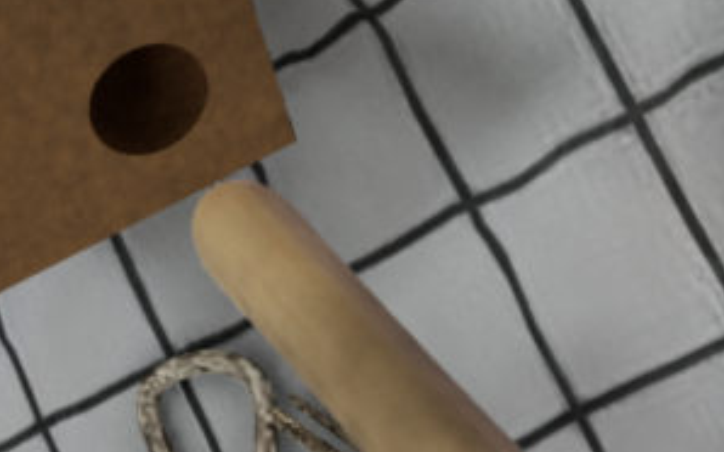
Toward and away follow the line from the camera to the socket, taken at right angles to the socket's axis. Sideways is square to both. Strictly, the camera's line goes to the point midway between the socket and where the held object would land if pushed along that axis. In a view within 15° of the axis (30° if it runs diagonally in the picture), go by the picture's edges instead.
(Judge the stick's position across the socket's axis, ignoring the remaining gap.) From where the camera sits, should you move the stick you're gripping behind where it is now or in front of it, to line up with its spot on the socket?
In front
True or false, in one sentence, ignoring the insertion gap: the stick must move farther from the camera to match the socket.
False, it must not move farther from the camera.
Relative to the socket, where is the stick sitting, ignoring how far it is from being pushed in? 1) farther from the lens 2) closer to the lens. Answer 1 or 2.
1
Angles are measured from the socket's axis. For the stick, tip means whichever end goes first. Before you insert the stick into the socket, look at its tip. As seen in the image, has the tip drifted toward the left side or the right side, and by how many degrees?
The left side, 5 degrees
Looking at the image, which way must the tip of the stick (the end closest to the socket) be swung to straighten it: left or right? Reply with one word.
right
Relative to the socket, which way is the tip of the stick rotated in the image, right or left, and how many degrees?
Left, 5 degrees
